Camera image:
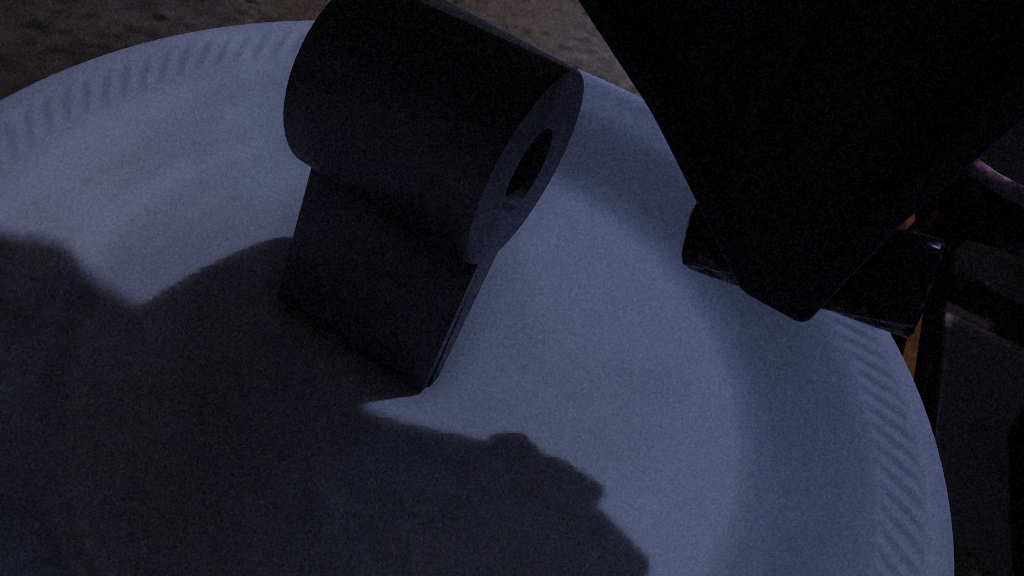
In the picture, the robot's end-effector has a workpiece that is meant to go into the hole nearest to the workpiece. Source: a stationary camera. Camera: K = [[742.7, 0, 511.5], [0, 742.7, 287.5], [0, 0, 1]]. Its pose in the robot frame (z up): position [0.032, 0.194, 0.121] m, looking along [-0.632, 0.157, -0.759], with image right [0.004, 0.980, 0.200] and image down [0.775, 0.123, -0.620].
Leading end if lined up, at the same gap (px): (677, 256)
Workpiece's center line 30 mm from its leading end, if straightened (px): (852, 312)

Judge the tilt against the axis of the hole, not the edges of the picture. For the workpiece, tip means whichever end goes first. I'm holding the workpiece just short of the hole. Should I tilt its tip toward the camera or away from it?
Toward the camera.

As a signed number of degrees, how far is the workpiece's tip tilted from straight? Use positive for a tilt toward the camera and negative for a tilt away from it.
-13°
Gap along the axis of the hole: 31.3 mm

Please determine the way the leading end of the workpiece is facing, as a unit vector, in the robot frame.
[-0.51, -0.80, -0.31]

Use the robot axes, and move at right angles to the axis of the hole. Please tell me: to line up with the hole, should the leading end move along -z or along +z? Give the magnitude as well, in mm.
-z, 3.0 mm
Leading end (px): (696, 225)
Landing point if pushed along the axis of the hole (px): (547, 143)

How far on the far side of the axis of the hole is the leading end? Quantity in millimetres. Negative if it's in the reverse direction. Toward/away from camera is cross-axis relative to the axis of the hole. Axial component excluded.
2.8

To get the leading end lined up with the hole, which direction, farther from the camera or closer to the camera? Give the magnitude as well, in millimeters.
Closer, 2.8 mm
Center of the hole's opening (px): (527, 171)
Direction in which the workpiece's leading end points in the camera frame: [-0.85, -0.30, 0.43]

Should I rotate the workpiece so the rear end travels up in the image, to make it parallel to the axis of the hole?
No

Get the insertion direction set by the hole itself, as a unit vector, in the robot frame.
[-0.52, -0.85, 0.00]

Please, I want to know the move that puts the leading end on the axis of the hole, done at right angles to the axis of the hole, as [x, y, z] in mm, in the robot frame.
[5.3, -3.2, -3.0]
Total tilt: 18 deg
